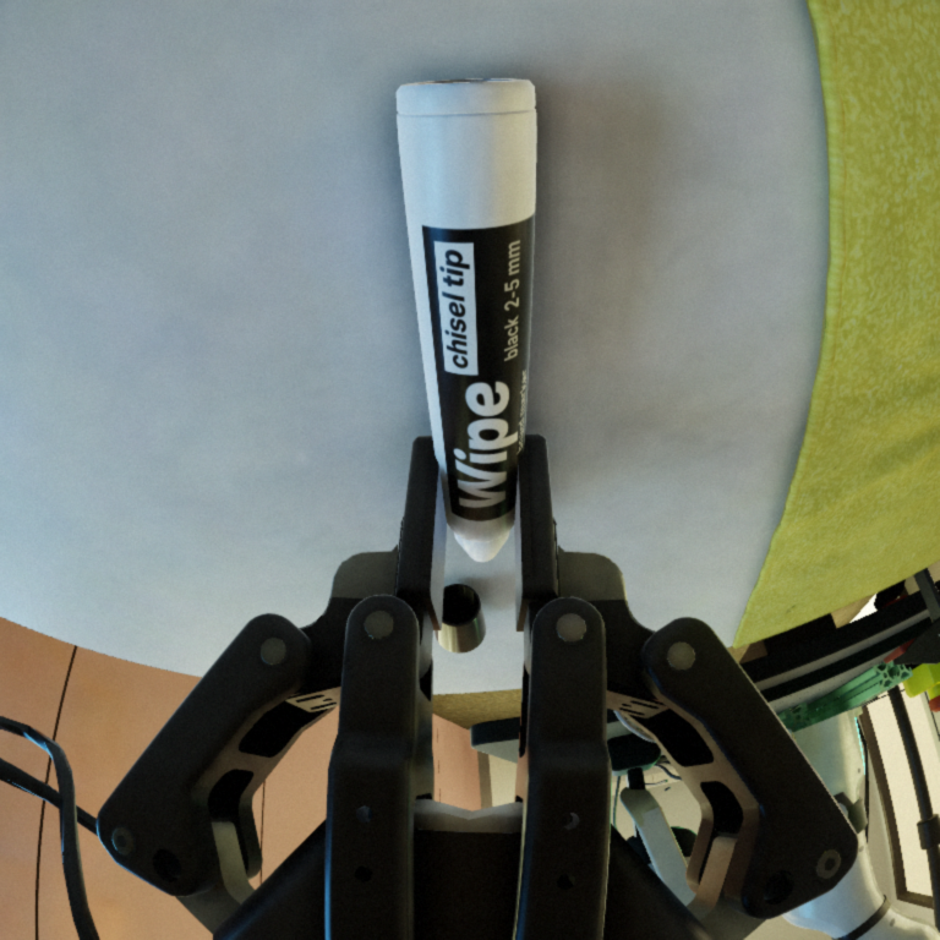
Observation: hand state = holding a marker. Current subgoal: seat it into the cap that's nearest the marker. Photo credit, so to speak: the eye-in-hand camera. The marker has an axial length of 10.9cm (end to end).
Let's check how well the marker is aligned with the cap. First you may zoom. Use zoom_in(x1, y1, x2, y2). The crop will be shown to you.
zoom_in(380, 450, 630, 700)
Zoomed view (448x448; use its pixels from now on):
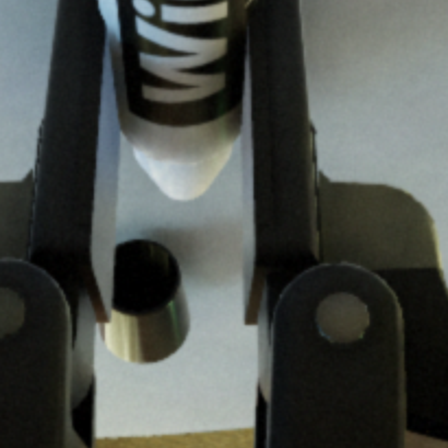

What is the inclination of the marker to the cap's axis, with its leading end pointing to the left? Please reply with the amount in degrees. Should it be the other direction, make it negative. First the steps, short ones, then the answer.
Leading end at [183, 177]
30 mm back along its center line: [180, 49]
If it were straight, that would be at [181, 47]
The difference has a component of 1.5 px to the left
At about 8.01 px/mm, that's 1.5 / 8.01 = 0.2 mm
Its tail end leans asin(0.2 / 30) = 0° that way
So: 0

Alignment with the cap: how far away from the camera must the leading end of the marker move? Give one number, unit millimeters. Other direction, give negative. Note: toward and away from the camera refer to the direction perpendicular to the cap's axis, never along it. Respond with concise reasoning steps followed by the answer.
Leading end at [183, 177], cap at [138, 276]
Gap along the axis ≈ 37.5 mm
Pushed straight in, it lands at [185, 283]
Its miss has a component of 10.6 px nearer to the camera
Scale that way ≈ 4.72 px/mm
Offset = 10.6 / 4.72 = 2.2 mm
So: 2.2

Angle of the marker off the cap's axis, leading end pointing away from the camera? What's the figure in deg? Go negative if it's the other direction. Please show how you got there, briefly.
Leading end at [183, 177]
30 mm back along its center line: [180, 49]
If it were straight, that would be at [181, 47]
The difference has a component of 1.2 px nearer to the camera
At about 6.09 px/mm, that's 1.2 / 6.09 = 0.2 mm
Its tail end leans asin(0.2 / 30) = 0° that way
So: 0

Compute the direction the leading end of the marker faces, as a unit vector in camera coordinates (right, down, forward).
[0.04, 0.66, 0.75]
